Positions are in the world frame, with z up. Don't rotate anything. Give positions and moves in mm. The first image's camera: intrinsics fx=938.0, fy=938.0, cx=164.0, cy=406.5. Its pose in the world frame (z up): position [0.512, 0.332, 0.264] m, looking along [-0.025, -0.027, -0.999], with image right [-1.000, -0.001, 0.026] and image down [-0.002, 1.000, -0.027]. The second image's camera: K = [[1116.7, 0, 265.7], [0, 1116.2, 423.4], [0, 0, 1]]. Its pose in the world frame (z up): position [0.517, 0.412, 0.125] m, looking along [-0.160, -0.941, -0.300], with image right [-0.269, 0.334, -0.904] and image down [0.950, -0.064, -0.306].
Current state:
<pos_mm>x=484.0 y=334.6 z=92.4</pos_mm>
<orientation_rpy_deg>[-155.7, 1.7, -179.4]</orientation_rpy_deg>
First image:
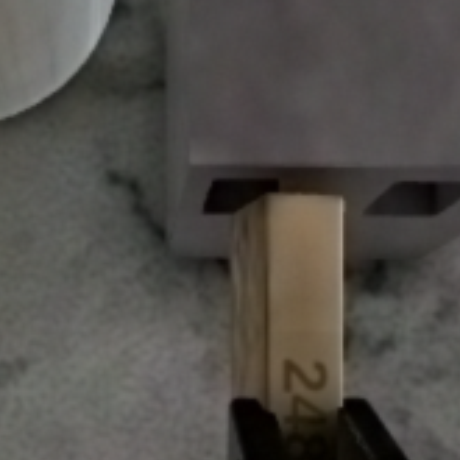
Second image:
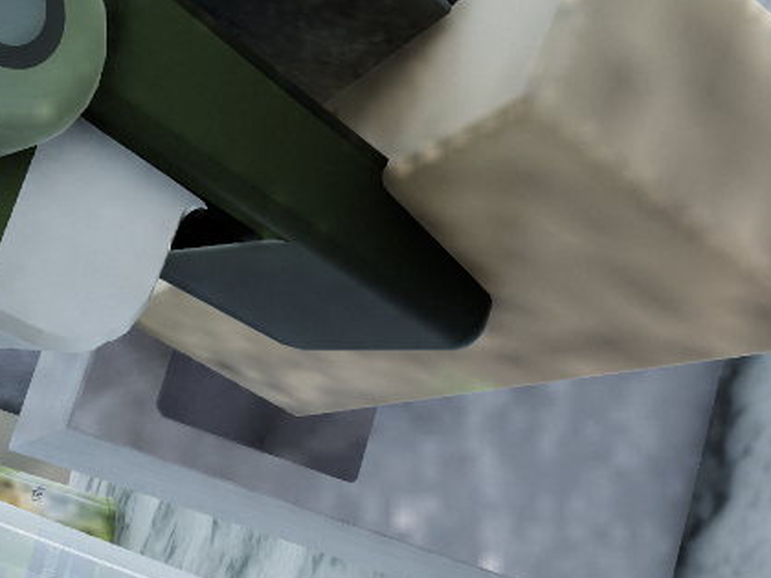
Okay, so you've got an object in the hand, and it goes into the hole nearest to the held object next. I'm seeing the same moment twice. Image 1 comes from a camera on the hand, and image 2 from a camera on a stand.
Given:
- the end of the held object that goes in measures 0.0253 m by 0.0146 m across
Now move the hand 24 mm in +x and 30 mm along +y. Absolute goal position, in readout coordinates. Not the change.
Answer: x=508.0 y=364.6 z=92.4
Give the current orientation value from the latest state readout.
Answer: [-155.7, 1.7, -179.4]
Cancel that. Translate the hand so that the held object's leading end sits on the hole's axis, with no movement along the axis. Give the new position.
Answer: x=489.5 y=334.6 z=84.2
